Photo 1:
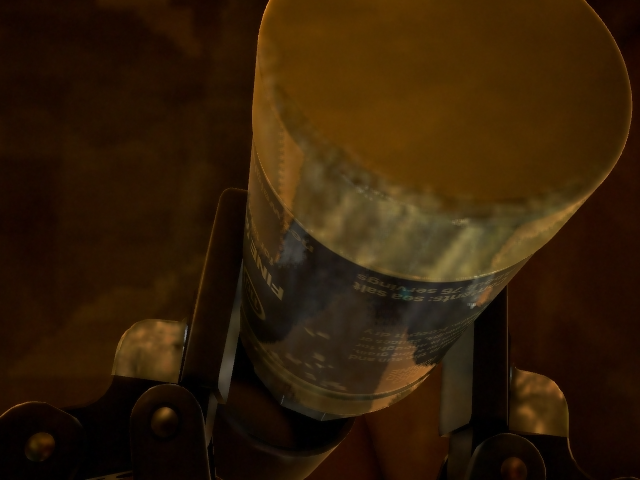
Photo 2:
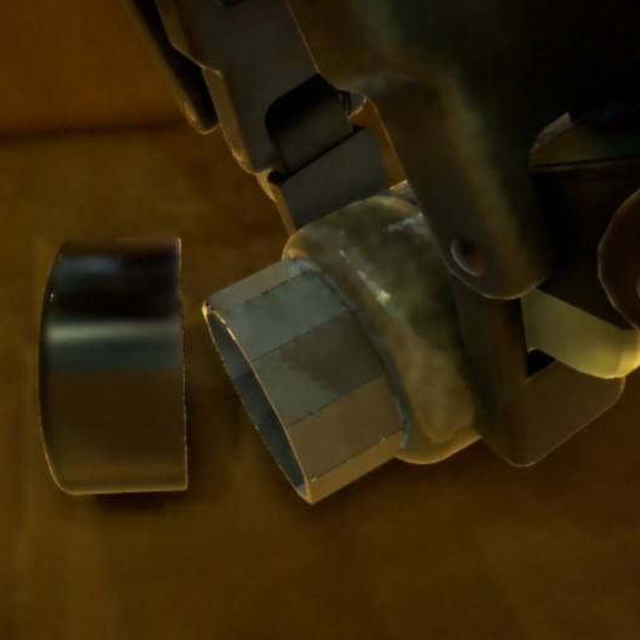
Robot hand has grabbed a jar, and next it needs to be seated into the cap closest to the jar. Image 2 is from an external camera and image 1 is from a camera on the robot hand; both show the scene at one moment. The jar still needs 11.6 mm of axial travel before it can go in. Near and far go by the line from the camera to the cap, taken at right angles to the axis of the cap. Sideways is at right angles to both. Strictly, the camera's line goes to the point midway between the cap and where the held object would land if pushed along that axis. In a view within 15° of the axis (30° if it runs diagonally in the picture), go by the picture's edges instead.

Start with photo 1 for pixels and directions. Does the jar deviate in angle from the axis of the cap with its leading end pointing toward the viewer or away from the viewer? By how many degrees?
away, 24.4 deg
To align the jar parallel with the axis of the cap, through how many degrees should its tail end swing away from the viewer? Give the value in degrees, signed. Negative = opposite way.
24.4
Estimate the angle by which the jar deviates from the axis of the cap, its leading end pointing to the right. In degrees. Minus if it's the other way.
6.1
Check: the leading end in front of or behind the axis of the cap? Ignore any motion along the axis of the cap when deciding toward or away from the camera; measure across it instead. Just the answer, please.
behind
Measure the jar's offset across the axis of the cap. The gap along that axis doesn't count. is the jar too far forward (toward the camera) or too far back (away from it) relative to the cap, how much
too far back, 6.6 mm
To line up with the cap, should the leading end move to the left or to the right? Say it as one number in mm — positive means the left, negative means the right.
4.0
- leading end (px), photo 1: (327, 342)
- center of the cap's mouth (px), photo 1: (282, 373)
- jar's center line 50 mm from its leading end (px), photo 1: (366, 249)
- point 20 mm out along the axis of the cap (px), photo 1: (317, 327)
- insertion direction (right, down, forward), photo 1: [-0.44, 0.65, 0.62]
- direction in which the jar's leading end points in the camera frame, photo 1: [-0.13, 0.47, 0.87]
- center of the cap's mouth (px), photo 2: (183, 358)
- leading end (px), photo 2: (252, 398)
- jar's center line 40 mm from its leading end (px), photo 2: (442, 295)
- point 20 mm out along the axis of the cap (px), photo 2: (294, 354)
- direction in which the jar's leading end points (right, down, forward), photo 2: [-0.89, 0.44, -0.14]
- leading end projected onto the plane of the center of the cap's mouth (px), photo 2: (184, 401)
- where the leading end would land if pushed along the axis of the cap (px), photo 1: (307, 368)
